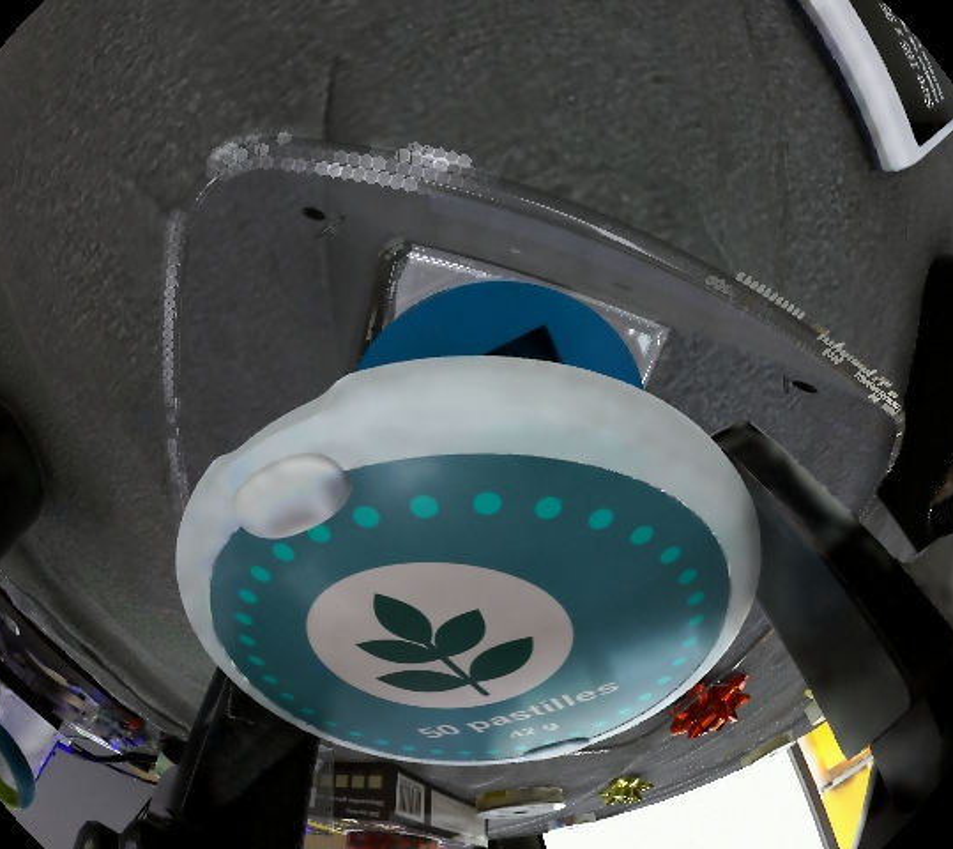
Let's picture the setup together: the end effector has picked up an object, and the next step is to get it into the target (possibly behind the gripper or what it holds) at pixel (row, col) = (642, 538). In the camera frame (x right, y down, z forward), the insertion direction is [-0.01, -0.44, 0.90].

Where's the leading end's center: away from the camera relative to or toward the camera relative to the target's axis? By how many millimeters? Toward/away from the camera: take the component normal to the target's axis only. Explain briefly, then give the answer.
Leading end at (471, 649), target at (538, 642)
Gap along the axis ≈ 1.6 mm
Pushed straight in, it lands at (470, 639)
Its miss has a component of 9.6 px toward the camera
Scale that way ≈ 3.87 px/mm
Offset = 9.6 / 3.87 = 2.5 mm
Answer: 2.5 mm toward
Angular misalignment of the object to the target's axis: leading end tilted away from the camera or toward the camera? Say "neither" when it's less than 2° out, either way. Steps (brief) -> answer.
If it were straight, the object would be seen about 57° from end-on
It's seen about 57° from end-on
Its rear end leans 57 - 57 = 0°
Answer: neither
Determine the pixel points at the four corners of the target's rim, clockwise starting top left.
(198, 159), (907, 426), (632, 746), (236, 703)
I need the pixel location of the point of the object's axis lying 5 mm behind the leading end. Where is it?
(472, 681)
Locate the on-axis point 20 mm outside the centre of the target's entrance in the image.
(560, 776)
